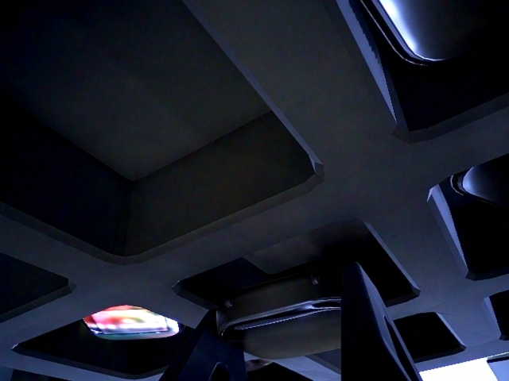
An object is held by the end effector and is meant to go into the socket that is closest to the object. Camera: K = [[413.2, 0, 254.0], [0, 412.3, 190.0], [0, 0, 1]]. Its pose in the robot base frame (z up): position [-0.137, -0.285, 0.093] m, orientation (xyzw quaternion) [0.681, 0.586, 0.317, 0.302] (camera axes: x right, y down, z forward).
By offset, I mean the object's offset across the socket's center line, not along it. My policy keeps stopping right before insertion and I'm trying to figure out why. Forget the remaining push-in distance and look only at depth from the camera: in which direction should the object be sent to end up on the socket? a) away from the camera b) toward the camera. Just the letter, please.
a
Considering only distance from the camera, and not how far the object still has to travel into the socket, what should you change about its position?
Move it farther from the camera
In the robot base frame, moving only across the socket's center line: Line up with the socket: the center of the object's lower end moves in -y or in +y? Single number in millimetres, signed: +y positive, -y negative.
3.2
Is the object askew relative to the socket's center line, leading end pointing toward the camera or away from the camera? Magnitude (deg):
Toward, 4 degrees
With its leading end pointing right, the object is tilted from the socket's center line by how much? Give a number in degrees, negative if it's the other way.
-2
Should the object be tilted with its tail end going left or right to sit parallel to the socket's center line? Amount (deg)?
Left, 2 degrees
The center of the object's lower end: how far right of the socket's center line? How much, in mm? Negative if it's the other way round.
-3.0
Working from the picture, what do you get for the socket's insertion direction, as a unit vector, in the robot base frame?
[0.00, 0.00, -1.00]
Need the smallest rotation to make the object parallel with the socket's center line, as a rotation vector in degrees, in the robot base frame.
[2, -4, 0]
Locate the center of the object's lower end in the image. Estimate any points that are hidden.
(296, 298)
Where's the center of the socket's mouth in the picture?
(305, 292)
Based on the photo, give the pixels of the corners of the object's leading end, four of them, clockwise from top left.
(211, 292), (337, 257), (366, 303), (267, 327)
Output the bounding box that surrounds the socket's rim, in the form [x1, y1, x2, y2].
[164, 212, 425, 339]
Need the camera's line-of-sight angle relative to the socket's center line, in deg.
67 degrees
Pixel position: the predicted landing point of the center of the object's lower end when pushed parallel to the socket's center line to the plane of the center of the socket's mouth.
(295, 289)
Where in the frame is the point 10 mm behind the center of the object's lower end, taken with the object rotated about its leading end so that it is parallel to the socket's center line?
(301, 330)
